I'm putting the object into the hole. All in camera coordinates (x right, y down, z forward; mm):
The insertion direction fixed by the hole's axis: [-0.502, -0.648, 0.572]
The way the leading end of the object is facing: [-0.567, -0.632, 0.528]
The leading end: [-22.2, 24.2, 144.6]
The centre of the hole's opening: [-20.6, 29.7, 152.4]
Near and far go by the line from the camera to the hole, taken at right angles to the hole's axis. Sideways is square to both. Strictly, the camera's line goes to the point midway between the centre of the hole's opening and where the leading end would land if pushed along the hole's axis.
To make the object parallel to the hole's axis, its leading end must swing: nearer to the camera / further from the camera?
further
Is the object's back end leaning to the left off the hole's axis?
no
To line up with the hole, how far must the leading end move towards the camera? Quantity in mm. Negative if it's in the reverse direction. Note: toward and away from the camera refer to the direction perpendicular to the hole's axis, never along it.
-10
